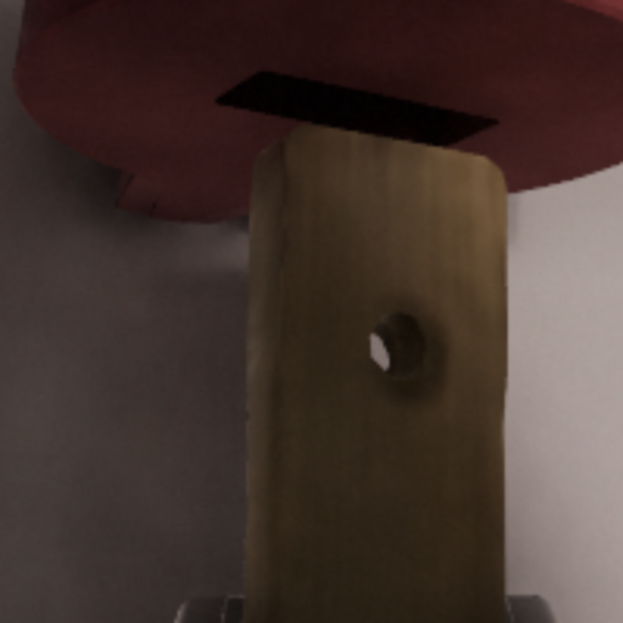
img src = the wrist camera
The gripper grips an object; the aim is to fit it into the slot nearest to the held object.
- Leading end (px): (380, 147)
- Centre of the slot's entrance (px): (359, 111)
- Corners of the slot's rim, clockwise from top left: (209, 102), (260, 68), (503, 120), (444, 149)
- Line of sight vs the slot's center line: 71°
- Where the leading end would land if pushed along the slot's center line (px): (381, 102)
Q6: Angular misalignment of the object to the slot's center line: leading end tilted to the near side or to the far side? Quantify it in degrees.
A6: 1° to the far side
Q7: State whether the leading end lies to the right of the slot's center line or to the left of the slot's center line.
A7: Right
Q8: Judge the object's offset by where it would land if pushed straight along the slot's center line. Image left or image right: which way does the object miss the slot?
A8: Image right
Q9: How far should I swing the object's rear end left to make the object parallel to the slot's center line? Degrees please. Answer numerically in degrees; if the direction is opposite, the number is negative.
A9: 1
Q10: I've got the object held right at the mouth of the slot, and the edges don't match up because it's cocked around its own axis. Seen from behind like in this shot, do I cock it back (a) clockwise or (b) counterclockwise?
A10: a
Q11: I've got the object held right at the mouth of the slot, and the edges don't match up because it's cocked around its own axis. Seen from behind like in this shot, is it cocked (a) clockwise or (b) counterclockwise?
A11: b
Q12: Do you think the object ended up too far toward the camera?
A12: Yes
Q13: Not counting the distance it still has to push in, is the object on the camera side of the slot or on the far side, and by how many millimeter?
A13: On the camera side, 3 mm.
